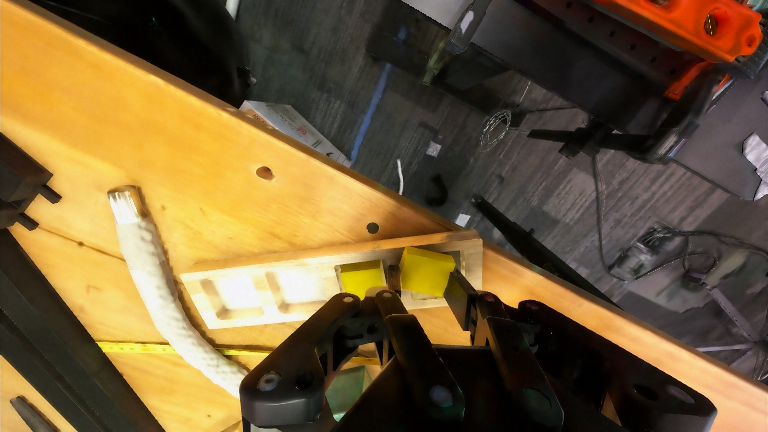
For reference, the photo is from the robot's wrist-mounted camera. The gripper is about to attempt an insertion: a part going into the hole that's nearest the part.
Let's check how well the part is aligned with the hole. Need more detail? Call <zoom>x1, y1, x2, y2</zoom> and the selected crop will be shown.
<zoom>350, 180, 490, 320</zoom>
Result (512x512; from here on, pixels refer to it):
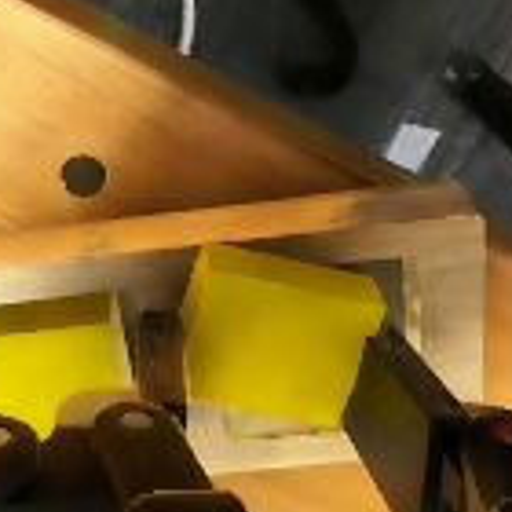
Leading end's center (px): (266,318)
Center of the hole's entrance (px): (317,353)
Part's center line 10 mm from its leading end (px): (274,349)
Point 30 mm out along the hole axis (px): (349,465)
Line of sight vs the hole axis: 37 degrees
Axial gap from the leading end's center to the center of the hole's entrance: 3.6 mm
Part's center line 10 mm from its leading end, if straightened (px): (273,351)
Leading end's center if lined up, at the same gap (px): (320,364)
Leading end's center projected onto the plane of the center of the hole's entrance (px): (263,308)
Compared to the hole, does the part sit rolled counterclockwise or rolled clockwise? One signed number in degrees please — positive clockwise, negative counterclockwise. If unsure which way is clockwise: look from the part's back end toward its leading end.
22
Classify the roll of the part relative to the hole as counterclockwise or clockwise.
Clockwise
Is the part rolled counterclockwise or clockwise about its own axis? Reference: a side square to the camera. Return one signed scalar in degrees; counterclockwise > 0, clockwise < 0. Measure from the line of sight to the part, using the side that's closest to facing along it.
-30
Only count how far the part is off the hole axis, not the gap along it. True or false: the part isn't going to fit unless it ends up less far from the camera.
False
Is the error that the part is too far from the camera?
No
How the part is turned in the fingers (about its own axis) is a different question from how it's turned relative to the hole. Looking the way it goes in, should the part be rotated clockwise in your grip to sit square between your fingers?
No
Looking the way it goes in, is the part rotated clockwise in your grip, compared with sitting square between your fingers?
Yes
